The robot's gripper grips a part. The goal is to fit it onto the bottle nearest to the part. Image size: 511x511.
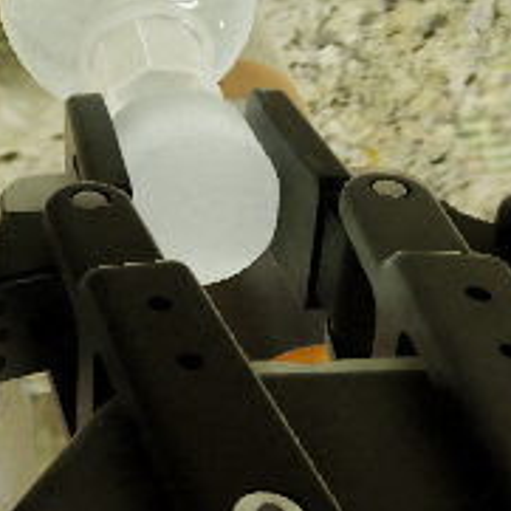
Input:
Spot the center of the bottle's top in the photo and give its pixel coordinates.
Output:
(161, 113)

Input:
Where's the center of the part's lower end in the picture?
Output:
(174, 160)

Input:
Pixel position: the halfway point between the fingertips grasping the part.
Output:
(170, 140)

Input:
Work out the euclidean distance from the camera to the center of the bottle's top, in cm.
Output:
17.9 cm

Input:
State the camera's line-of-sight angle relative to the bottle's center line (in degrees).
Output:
38

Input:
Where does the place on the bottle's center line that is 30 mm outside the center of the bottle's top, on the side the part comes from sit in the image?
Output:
(194, 224)

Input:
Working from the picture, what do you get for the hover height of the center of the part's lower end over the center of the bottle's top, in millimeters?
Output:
11.7

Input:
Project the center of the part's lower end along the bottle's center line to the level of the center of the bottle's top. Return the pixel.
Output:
(162, 120)

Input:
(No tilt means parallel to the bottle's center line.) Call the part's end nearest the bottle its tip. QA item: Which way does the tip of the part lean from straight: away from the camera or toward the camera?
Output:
The tip leans 12° away from the camera.

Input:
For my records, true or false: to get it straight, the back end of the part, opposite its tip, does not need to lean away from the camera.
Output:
False

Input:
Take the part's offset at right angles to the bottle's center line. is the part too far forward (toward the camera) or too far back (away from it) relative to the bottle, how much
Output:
too far back, 1.9 mm

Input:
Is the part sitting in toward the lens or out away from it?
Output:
out
